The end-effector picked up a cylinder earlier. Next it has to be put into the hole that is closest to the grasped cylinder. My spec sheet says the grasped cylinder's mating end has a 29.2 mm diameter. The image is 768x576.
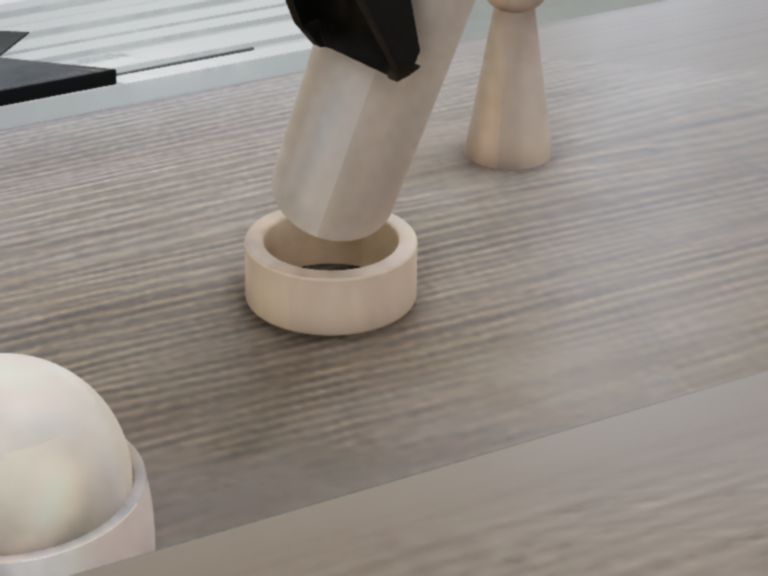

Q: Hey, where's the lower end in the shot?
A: (332, 190)
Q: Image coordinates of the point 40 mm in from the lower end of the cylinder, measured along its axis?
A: (369, 84)
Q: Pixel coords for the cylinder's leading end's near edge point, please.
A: (326, 240)
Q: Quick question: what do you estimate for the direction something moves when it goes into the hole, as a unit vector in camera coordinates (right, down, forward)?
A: [-0.01, 0.88, 0.47]
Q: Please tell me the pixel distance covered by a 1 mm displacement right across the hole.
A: 4.3
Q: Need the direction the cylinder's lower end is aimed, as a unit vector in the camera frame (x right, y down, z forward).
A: [-0.22, 0.54, 0.81]
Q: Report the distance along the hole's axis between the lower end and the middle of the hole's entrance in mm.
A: 12.6 mm
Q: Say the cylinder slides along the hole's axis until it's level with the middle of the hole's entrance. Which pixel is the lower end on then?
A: (332, 238)
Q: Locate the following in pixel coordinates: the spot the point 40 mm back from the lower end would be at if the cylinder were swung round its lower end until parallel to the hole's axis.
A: (333, 29)
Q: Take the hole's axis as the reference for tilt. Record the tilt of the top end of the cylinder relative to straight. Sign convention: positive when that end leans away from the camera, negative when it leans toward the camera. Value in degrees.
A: -29°
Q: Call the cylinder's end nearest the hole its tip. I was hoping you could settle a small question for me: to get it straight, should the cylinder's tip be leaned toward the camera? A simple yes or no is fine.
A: Yes
